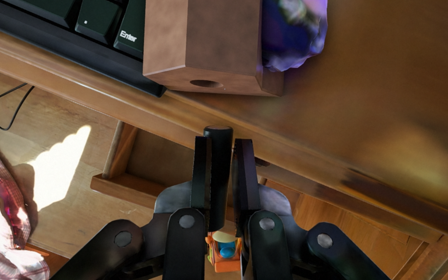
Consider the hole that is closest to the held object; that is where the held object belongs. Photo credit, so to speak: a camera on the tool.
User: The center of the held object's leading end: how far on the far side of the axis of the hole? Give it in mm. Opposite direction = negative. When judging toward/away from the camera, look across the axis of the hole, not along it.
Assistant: -2.1

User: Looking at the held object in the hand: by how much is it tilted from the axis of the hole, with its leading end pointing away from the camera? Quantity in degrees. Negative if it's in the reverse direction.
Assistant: -14

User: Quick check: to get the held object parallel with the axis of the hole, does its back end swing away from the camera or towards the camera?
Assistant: towards
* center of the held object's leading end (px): (218, 126)
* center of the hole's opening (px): (206, 83)
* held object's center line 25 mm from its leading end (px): (216, 179)
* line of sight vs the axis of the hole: 78 degrees
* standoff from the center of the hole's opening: 19.2 mm
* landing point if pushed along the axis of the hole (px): (221, 83)
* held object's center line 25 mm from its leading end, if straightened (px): (216, 182)
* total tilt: 14 degrees
